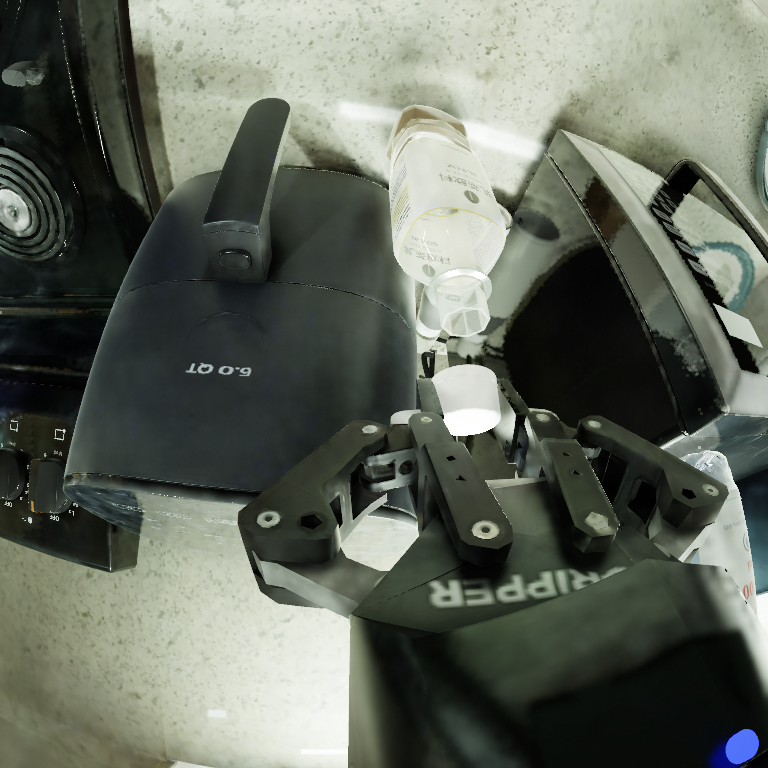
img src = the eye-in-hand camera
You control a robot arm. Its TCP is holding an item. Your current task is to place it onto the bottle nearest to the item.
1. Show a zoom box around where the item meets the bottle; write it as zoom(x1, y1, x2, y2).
zoom(370, 280, 530, 440)
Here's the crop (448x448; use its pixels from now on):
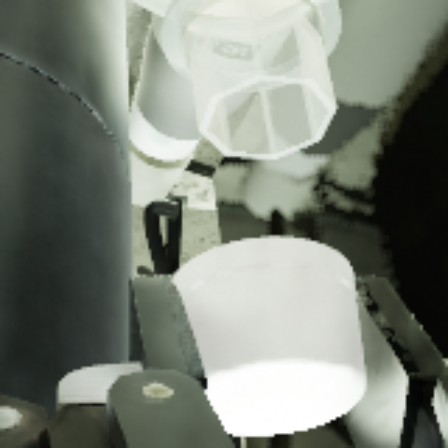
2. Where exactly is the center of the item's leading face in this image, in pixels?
[261, 286]
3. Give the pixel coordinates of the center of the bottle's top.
[267, 119]
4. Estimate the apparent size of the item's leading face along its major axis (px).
185 px
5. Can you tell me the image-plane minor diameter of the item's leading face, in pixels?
91 px
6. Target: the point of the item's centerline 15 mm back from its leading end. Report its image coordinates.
[270, 373]
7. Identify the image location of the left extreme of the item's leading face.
[169, 297]
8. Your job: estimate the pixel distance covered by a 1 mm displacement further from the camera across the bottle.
3.6
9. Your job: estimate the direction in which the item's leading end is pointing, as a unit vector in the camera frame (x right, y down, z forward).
[0.01, -0.87, 0.50]
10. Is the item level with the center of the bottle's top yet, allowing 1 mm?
no
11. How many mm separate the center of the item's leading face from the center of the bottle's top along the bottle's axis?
30.8 mm
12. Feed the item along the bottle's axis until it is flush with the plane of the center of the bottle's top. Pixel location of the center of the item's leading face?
[238, 129]
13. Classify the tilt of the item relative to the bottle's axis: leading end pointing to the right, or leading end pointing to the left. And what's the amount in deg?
right, 1°
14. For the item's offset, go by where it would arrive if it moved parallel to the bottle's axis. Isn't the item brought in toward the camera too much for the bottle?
No
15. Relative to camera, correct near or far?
Near
